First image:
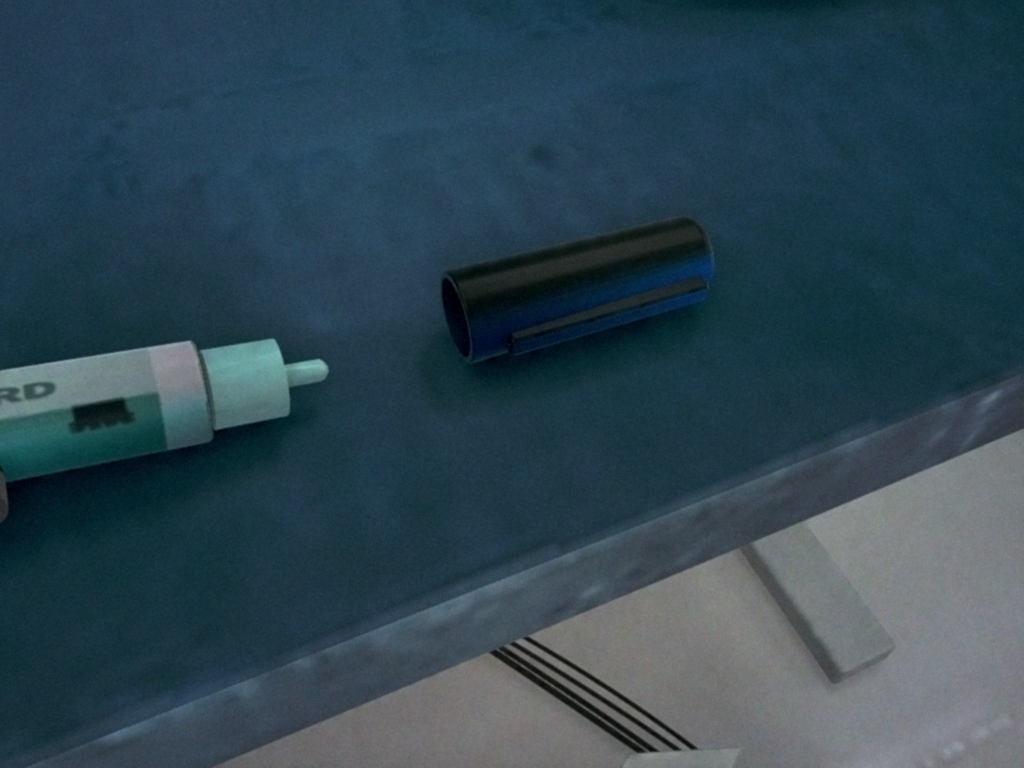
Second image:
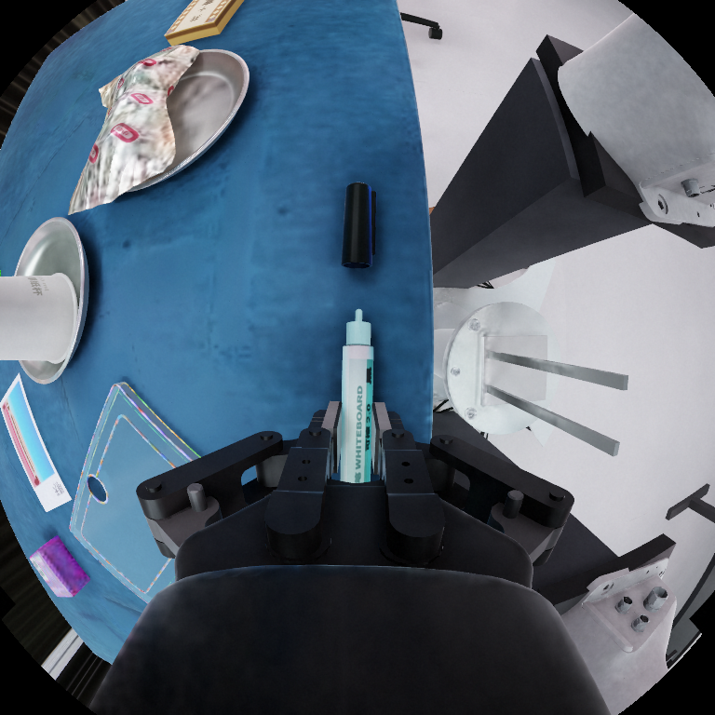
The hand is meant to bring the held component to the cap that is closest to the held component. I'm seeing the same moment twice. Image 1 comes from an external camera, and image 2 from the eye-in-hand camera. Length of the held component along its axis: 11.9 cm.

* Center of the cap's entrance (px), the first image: (455, 317)
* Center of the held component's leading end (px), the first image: (328, 368)
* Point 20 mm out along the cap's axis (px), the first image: (340, 349)
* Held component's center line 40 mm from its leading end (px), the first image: (61, 416)
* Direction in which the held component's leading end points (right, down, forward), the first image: [0.91, -0.18, 0.38]
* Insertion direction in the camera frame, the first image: [0.92, -0.28, 0.27]
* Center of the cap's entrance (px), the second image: (356, 265)
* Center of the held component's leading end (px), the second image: (359, 308)
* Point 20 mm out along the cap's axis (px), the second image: (355, 303)
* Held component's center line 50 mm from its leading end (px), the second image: (357, 405)
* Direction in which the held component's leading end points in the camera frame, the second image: [0.02, -1.00, 0.06]
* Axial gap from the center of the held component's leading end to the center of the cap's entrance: 22.8 mm
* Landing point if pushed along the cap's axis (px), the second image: (359, 266)
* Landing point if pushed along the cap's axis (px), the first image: (459, 331)
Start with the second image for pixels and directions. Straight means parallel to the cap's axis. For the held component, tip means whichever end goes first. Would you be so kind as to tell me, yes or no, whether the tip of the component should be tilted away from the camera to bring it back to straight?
No
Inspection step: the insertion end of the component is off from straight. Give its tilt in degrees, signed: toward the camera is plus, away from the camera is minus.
-9°
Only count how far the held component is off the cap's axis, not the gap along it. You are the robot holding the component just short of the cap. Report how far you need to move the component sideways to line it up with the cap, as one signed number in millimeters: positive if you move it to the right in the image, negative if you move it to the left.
-1.7 mm
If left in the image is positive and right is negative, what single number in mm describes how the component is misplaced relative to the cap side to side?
-1.7 mm
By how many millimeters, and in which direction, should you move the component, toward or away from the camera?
1.7 mm toward the camera
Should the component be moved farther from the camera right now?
No
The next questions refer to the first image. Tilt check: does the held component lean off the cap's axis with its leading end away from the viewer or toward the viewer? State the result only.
Away
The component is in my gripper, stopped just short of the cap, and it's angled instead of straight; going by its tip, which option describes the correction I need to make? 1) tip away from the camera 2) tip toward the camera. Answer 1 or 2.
2
